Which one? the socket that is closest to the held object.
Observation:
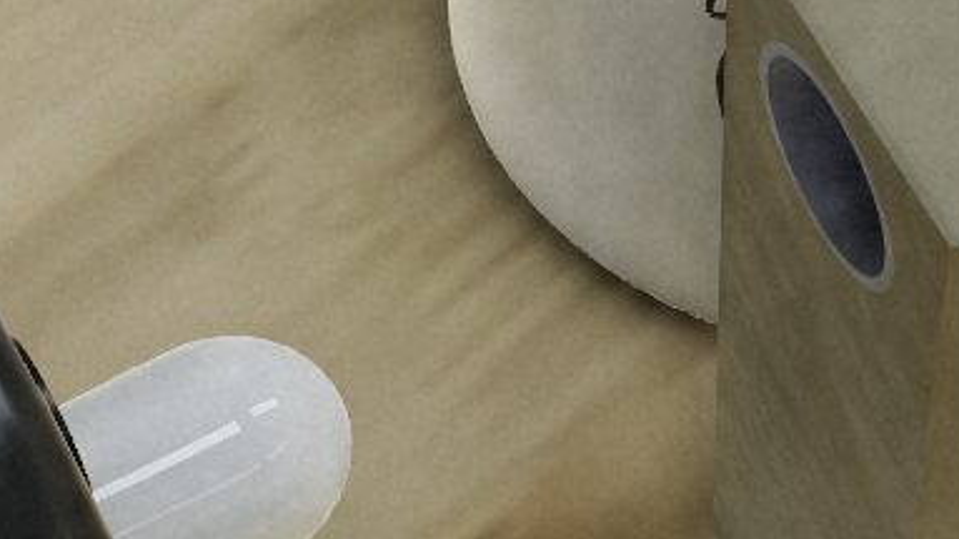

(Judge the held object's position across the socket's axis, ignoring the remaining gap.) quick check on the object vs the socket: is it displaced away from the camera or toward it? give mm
away from the camera, 2 mm
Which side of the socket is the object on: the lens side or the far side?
the far side
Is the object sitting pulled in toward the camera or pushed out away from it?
Pushed out away from the camera, 2 mm.
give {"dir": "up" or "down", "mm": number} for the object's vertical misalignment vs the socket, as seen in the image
{"dir": "down", "mm": 1}
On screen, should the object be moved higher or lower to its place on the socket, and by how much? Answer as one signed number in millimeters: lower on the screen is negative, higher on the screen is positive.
+1 mm
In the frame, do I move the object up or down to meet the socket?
up
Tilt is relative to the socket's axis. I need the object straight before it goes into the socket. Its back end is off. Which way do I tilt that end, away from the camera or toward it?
Away from the camera.
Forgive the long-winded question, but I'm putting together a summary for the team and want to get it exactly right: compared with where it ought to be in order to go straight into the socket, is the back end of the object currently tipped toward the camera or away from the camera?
Toward
